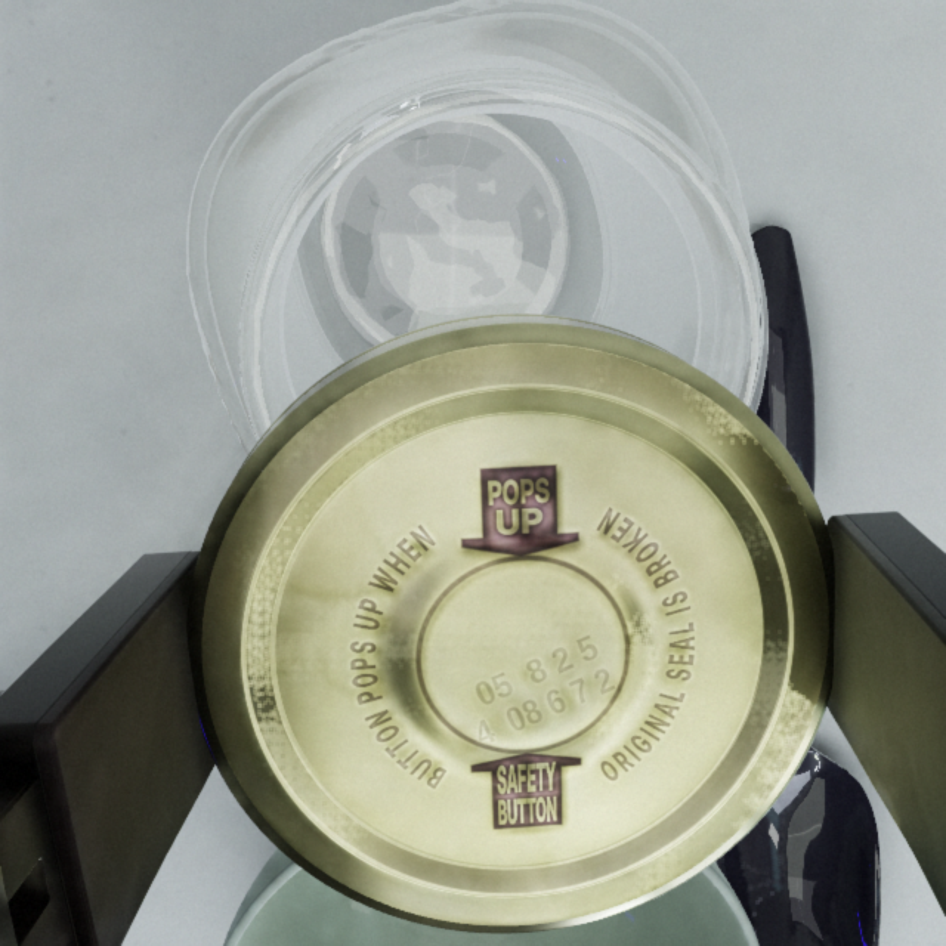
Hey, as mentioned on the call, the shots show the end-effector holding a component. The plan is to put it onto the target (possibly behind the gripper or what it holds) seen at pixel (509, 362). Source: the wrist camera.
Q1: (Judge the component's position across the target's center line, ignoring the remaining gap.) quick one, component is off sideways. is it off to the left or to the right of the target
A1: to the left
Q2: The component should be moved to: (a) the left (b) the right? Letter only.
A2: b
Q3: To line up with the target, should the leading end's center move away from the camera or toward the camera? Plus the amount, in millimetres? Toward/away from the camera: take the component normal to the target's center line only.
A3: toward, 25.6 mm
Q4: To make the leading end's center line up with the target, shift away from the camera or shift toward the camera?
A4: toward
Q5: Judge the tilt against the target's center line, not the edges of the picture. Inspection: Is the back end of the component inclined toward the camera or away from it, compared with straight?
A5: The back end is inclined 2.8° toward the camera.
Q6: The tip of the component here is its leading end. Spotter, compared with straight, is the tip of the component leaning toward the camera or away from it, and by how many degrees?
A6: Away from the camera, 2.8°
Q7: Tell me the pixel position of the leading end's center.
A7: (511, 619)
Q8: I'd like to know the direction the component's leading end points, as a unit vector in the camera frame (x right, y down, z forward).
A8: [-0.06, -0.25, 0.97]
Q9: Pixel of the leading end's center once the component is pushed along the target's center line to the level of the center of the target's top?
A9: (504, 589)
